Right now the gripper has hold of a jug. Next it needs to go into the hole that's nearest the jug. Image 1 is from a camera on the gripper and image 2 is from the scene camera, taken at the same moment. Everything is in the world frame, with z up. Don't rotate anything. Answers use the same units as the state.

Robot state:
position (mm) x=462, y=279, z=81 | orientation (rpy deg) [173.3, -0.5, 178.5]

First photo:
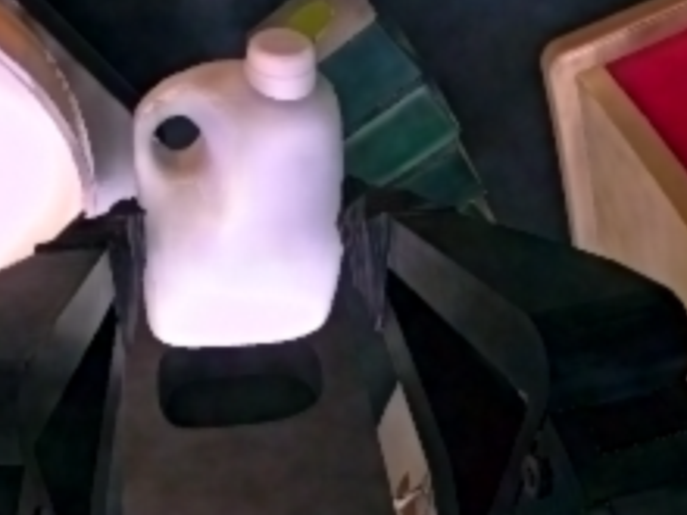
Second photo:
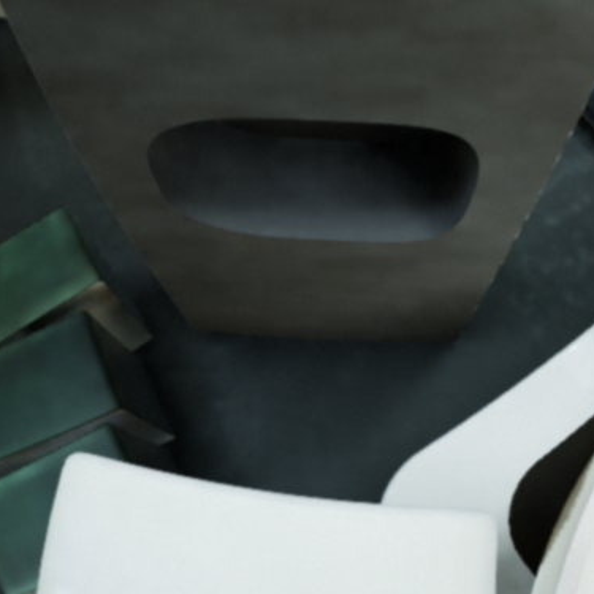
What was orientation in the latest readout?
[173.3, -0.5, 178.5]
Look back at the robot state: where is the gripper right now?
x=462, y=279, z=81
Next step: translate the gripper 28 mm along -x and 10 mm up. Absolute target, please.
x=434, y=279, z=91
